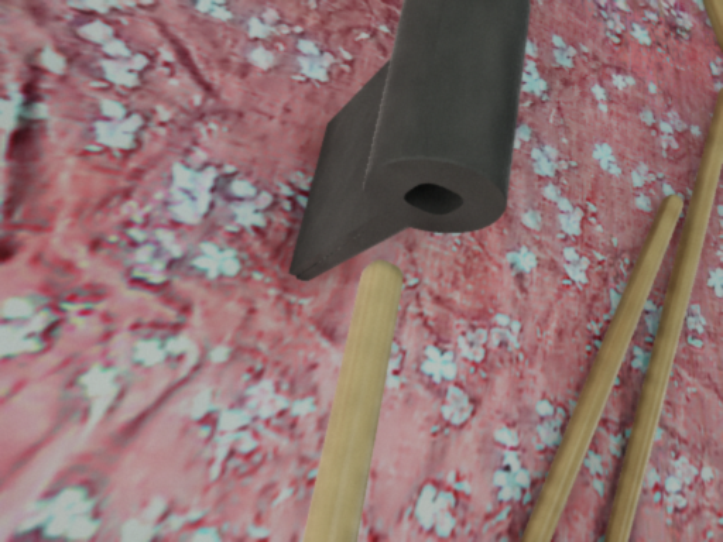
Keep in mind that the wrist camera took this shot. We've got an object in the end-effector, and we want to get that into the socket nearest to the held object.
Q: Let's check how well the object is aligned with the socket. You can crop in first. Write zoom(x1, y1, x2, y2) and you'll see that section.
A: zoom(170, 150, 500, 480)
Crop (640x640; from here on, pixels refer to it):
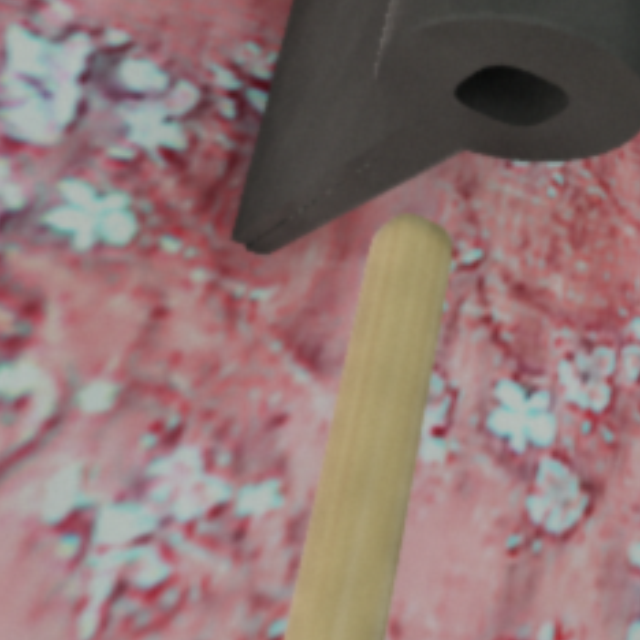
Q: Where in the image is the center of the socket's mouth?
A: (511, 97)
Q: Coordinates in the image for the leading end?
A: (416, 225)
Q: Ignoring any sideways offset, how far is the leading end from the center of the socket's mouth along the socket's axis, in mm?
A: 16.5 mm
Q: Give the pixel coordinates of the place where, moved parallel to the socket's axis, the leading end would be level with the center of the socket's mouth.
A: (446, 70)
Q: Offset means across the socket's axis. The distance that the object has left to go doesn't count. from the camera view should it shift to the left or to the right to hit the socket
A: to the right
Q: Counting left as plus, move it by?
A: -6.6 mm
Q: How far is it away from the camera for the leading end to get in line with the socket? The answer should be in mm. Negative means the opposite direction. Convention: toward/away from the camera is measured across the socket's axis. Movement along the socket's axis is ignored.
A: +2.9
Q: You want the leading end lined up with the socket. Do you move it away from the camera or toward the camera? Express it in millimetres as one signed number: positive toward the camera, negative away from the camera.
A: -2.9
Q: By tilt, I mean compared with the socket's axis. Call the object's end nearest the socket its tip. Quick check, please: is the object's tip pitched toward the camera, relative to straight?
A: No
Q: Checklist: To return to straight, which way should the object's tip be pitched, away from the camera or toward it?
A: The tip should be pitched 8° toward the camera.
